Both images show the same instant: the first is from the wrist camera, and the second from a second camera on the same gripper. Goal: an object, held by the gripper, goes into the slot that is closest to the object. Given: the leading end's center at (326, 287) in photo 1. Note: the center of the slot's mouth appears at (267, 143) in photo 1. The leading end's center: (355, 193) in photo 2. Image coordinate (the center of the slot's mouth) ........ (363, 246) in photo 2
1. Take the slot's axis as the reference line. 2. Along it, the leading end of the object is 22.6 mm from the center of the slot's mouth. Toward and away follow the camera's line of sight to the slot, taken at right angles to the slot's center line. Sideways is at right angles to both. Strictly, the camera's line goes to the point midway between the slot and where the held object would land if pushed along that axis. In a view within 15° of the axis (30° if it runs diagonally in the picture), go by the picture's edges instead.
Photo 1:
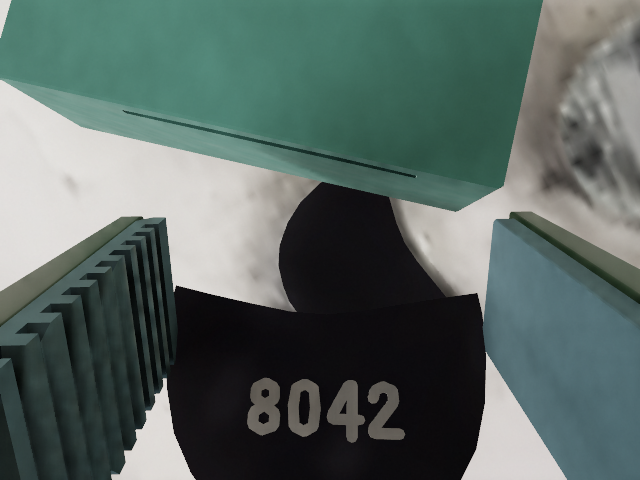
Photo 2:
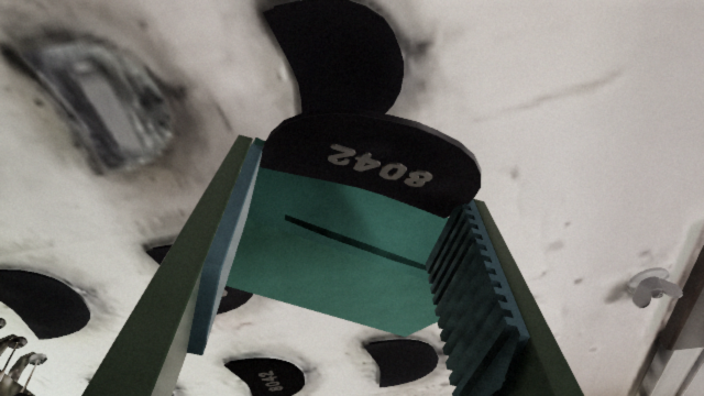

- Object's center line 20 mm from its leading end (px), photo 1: (322, 408)
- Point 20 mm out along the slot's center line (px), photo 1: (240, 251)
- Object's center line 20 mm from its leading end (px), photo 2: (381, 165)
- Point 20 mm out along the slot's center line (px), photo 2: (399, 217)
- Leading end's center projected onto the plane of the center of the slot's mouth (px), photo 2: (317, 229)
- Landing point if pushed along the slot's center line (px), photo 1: (355, 163)

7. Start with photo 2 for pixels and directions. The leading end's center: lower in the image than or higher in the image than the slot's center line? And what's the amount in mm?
13 mm higher

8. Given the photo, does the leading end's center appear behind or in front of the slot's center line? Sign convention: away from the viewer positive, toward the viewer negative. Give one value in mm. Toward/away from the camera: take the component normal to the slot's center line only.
-10

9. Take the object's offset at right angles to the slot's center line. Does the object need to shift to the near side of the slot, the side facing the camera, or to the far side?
far

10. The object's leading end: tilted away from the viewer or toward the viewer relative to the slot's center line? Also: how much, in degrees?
19° away

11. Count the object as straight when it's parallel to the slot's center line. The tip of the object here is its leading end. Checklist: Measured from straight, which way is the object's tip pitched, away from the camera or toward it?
The tip is pitched 19° away from the camera.

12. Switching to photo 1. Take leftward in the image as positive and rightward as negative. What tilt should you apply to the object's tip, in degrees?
-9°

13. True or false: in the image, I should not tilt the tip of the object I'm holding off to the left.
True
